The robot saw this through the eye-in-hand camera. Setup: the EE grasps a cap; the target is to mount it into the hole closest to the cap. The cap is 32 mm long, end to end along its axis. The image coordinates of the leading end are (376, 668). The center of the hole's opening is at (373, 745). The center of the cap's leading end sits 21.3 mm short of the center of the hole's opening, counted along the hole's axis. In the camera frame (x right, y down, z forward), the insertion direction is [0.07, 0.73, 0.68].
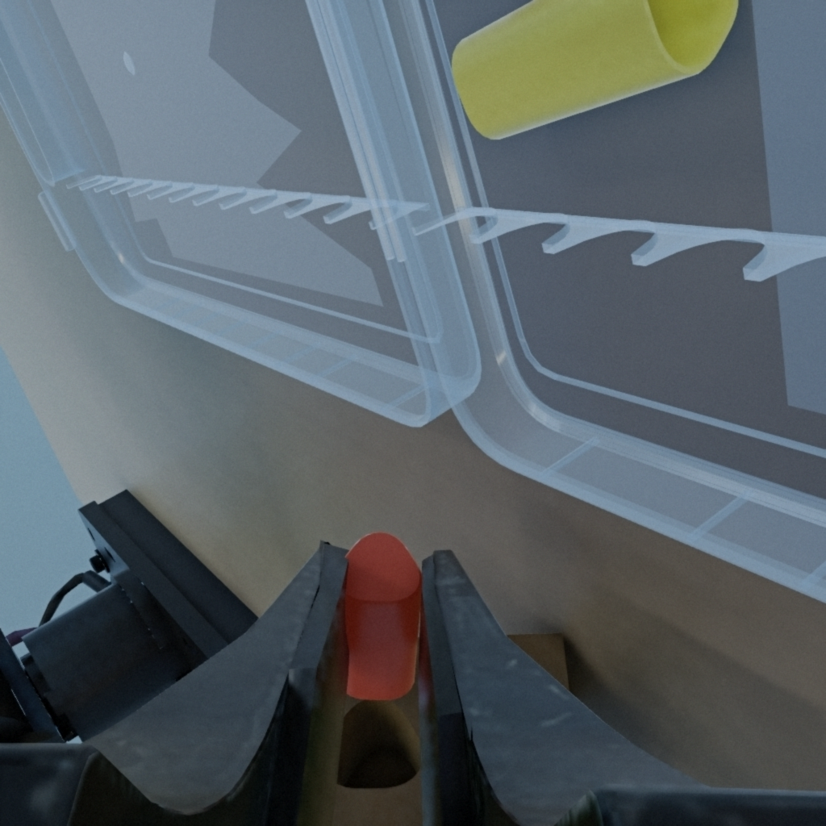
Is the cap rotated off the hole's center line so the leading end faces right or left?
left
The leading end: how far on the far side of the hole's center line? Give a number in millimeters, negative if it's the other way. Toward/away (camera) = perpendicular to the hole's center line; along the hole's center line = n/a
1.9
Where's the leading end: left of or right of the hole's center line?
right
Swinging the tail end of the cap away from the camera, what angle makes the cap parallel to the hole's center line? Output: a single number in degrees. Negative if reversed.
8.4
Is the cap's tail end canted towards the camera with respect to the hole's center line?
yes
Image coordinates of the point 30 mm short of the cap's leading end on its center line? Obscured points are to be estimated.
(378, 577)
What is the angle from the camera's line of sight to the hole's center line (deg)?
28.8°
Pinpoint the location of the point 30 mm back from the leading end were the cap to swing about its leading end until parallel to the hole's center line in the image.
(356, 555)
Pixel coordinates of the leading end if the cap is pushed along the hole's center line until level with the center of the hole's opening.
(387, 733)
